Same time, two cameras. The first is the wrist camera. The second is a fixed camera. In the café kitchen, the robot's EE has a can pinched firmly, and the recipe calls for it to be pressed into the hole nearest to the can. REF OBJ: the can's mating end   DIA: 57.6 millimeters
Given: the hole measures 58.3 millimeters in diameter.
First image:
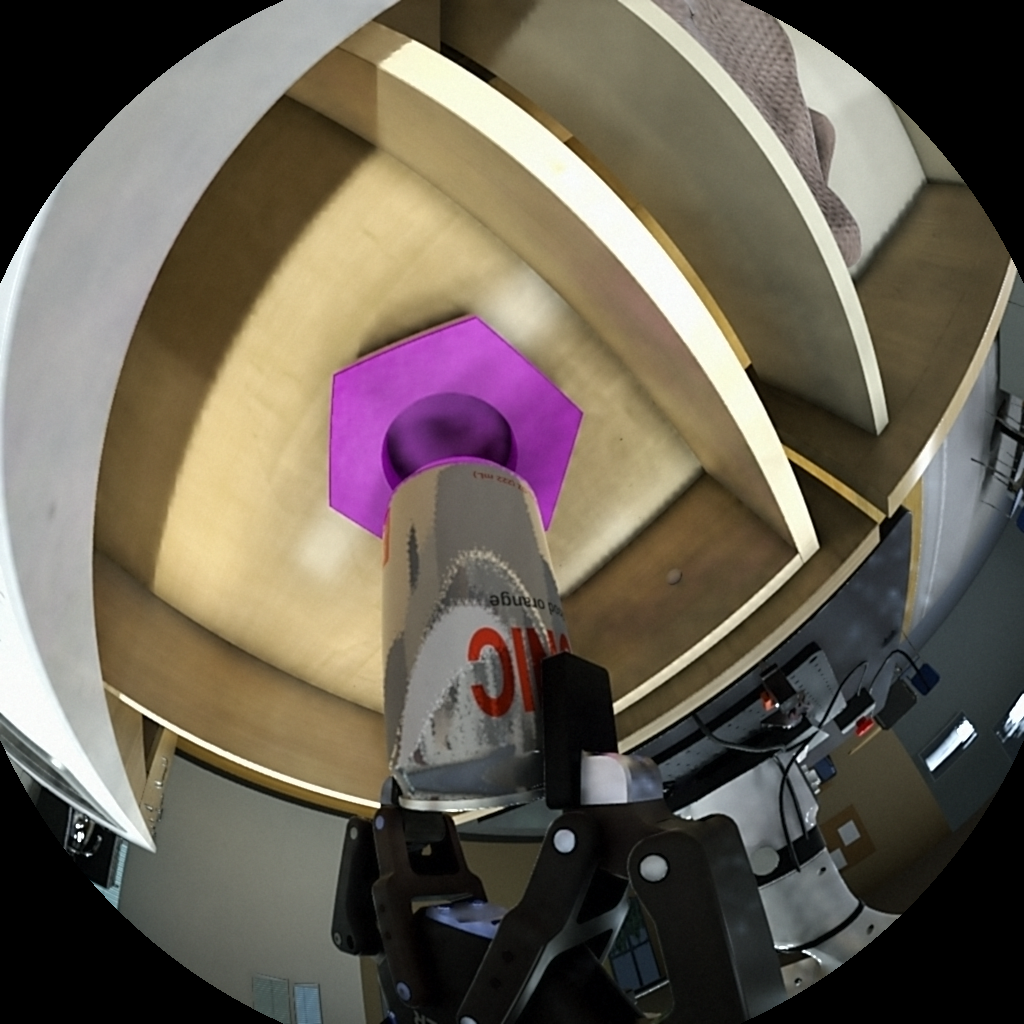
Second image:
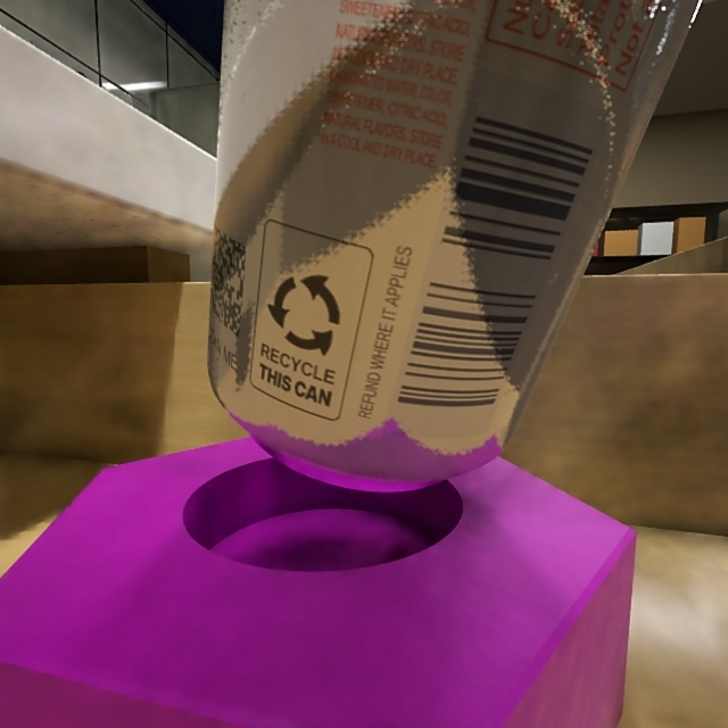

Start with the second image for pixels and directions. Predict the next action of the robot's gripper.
Swing the can's back end 10 degrees left and 20 degrees farther from the camera, pivoting on its leading end. Move the can 6.4 mm left and 6.0 mm farther from the camera. Then push it straight in.
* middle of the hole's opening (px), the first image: [449, 459]
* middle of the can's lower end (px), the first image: [459, 498]
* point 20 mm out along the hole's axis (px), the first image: [449, 480]
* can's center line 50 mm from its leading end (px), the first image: [471, 619]
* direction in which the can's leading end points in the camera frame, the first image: [-0.15, -0.80, 0.58]
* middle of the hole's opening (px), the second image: [326, 493]
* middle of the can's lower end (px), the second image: [357, 411]
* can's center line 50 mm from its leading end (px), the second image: [420, 135]
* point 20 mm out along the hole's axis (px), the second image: [326, 403]
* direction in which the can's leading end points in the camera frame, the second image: [-0.20, 0.88, 0.42]
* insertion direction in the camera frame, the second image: [-0.01, 0.99, 0.11]
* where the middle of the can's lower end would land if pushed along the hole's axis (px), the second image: [356, 504]
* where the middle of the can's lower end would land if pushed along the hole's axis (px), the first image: [458, 476]
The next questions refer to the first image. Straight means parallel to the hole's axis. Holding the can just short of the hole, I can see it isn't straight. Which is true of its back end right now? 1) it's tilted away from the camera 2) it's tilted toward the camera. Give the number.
1
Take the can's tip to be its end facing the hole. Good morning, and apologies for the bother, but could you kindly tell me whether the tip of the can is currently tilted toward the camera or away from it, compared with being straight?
Toward
